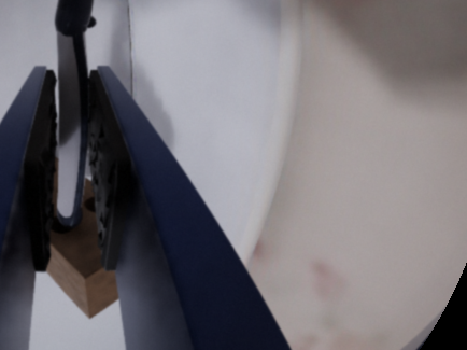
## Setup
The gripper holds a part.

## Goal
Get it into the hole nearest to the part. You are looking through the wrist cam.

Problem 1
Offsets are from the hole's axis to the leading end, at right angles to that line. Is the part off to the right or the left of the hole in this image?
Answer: The right
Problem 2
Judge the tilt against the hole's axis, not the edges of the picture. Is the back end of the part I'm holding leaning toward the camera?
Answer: Yes.
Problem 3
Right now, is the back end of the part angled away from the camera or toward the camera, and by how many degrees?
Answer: Toward the camera, 15 degrees
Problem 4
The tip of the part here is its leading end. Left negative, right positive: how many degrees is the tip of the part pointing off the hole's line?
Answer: -5°
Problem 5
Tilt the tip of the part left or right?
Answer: Right
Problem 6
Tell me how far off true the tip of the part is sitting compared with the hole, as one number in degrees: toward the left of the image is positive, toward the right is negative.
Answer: 5°
